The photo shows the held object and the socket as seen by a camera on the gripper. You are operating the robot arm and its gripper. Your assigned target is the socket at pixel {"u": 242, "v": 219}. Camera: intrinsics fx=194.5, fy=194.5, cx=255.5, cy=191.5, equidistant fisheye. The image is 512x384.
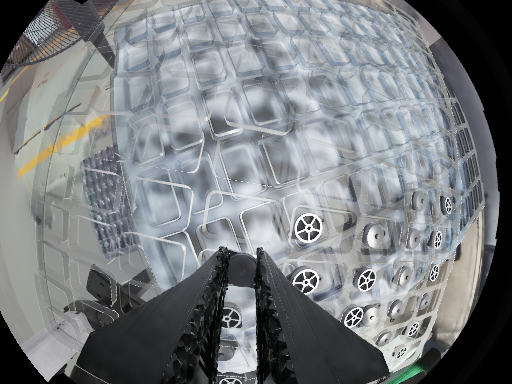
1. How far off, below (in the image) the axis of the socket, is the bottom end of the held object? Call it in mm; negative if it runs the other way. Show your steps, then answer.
Leading end at (241, 268), socket at (242, 219)
Gap along the axis ≈ 1.4 mm
Pushed straight in, it lands at (241, 267)
Its miss has a component of 48.8 px down in the image
Scale that way ≈ 1.79 px/mm
Offset = 48.8 / 1.79 = 27.3 mm
Answer: 27.3
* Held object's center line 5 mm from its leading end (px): (241, 271)
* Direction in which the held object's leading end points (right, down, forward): [-0.05, 0.09, 0.99]
